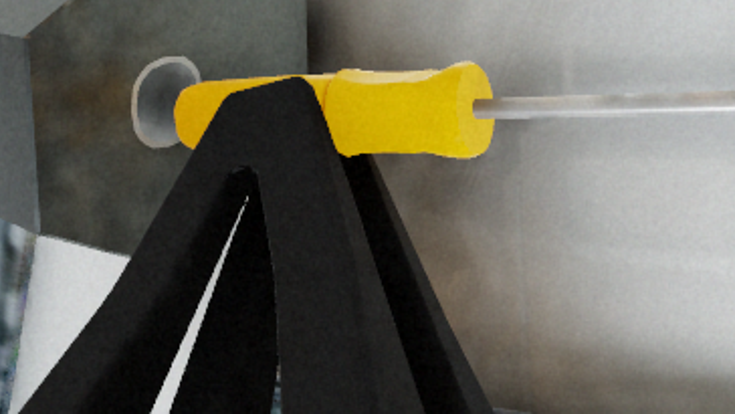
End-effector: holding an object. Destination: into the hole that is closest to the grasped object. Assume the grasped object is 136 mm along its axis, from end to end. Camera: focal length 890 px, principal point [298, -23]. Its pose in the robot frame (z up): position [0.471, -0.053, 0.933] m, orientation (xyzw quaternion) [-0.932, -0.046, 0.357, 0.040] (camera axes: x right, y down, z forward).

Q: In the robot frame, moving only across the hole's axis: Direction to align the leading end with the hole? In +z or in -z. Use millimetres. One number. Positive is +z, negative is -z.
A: -0.5
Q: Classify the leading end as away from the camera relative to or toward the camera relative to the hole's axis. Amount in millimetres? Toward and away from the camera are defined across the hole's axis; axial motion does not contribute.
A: 0.3 mm toward
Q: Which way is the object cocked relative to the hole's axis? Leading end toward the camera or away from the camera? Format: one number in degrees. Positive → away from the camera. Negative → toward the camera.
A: -5
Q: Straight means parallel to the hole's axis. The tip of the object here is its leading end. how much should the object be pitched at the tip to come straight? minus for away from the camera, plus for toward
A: -5°
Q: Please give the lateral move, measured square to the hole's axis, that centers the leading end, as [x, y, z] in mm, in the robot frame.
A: [0.0, 1.4, -0.5]
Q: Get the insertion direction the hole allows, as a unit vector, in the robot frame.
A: [-1.00, 0.00, 0.00]
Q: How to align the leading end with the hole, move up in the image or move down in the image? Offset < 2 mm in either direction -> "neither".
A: neither
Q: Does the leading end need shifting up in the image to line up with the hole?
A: Yes
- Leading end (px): [190, 116]
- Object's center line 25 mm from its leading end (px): [314, 112]
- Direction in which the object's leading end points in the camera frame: [-0.82, 0.11, 0.56]
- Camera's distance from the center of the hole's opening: 15.7 cm
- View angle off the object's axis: 48°
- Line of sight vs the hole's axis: 41°
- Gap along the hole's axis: 6.7 mm
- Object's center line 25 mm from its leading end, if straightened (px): [301, 143]
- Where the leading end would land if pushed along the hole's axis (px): [164, 110]
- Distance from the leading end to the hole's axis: 1.5 mm
